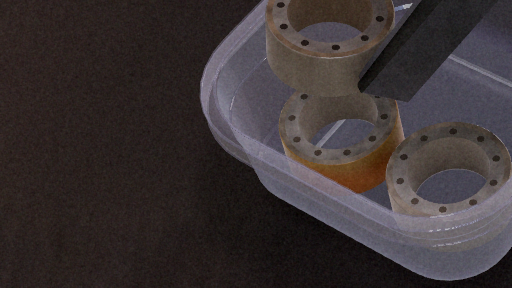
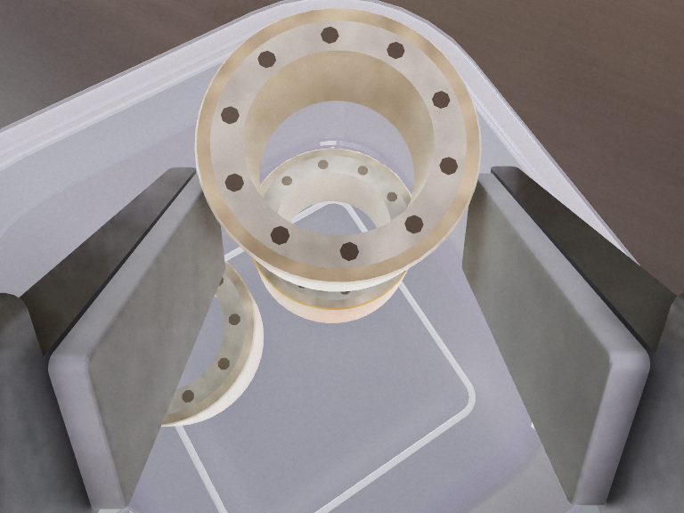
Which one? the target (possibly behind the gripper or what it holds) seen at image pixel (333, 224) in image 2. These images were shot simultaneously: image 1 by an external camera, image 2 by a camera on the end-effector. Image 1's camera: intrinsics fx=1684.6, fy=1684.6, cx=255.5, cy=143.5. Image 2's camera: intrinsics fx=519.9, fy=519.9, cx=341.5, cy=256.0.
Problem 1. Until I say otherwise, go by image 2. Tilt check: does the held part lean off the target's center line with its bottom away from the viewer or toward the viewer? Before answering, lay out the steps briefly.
If it were straight, the held part would be seen about 26° from end-on
It's seen about 16° from end-on
Its tail end leans 26 - 16 = 10° toward the viewer, so its bottom points away from the viewer
So: Away
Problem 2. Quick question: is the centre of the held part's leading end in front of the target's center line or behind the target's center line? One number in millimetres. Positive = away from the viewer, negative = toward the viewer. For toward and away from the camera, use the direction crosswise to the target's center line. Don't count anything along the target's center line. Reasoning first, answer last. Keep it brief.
Image 2: bottom at [337, 175], target at [333, 224]
Image 1: bottom at [329, 51], target at [337, 117]
Let g be the gap along the axis, d the offset away from image 2's camera, and s the offset to the right in image 2
s ≈ 0.0 mm
In image 2 it looks 8.7 mm out along the axis: 0.35 g + 0.93 d = 8.7
In image 1 it looks 21.2 mm out along the axis: 0.65 g - 0.06 d + 0.76 s = 21.2
Solving: g = 32.4 mm, d = -2.8 mm
So: -2.8
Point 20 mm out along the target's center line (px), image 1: [327, 79]
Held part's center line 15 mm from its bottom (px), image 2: [338, 147]
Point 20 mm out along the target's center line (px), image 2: [336, 189]
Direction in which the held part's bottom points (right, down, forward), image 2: [-0.03, 0.12, 0.99]
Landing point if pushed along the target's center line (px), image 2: [332, 236]
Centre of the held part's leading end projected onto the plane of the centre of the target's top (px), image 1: [346, 114]
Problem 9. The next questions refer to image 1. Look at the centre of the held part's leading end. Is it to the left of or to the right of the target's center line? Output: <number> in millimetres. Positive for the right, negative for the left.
3.0
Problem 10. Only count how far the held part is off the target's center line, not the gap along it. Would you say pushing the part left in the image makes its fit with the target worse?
No
